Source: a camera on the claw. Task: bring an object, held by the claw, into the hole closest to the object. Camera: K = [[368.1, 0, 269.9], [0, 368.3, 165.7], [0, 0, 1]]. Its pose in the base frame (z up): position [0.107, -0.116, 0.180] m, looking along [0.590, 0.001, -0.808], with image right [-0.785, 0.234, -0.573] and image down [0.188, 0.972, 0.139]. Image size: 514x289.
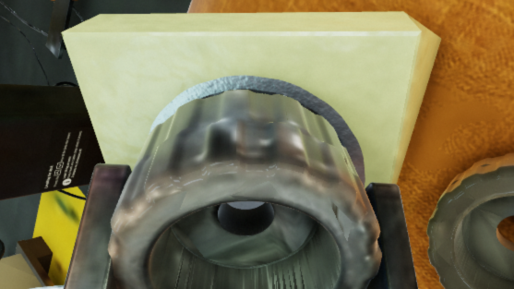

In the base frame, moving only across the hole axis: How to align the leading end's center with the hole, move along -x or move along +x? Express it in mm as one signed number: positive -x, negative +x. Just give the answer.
-4

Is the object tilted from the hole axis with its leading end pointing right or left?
left

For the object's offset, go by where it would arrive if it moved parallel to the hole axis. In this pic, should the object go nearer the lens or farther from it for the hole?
Farther

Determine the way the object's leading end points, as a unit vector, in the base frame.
[0.43, -0.56, -0.71]

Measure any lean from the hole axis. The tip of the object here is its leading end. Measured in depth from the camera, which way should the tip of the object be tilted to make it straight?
Toward the camera

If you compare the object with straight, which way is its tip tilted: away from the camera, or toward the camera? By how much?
Away from the camera, 3 degrees

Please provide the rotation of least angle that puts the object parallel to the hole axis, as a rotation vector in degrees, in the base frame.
[4, 7, -3]
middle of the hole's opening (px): (252, 181)
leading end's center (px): (245, 189)
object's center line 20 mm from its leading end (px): (246, 240)
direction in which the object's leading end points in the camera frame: [-0.06, -0.56, 0.83]
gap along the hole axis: 15 mm
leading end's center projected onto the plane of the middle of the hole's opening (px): (253, 159)
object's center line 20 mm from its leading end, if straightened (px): (232, 241)
